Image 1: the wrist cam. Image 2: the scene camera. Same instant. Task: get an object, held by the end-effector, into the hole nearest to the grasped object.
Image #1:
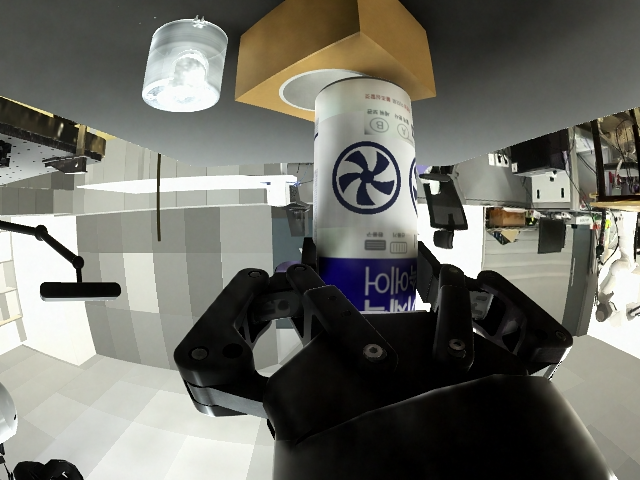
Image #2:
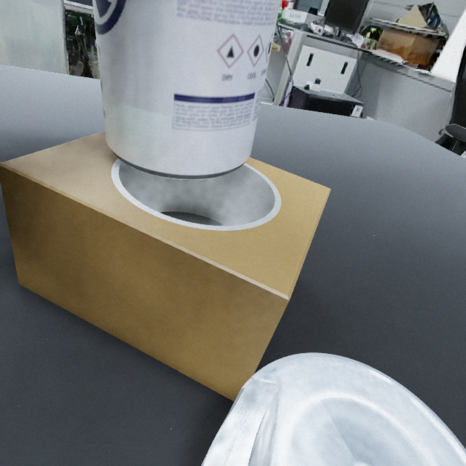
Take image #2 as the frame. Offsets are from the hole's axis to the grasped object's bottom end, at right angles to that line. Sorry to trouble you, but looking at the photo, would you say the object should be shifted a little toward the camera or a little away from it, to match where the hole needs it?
toward
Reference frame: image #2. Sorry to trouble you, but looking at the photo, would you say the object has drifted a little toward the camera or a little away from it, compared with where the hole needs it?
away
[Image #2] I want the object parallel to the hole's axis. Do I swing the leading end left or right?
left
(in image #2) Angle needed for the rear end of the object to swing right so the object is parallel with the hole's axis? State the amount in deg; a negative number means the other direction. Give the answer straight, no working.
+5.2
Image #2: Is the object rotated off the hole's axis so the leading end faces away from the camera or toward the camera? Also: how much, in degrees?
away, 3.6°
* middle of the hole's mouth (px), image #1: (331, 94)
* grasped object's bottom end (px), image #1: (362, 100)
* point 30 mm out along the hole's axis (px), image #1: (332, 136)
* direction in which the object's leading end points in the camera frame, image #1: [0.02, -1.00, 0.02]
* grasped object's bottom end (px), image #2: (181, 145)
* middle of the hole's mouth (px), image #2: (200, 180)
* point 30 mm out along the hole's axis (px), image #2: (215, 105)
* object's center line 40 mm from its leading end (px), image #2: (186, 40)
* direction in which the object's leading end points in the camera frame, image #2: [-0.15, 0.77, 0.62]
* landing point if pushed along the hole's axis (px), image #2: (179, 158)
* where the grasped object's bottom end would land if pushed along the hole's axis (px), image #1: (362, 92)
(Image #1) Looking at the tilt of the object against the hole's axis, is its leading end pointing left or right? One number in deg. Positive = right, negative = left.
+0.8
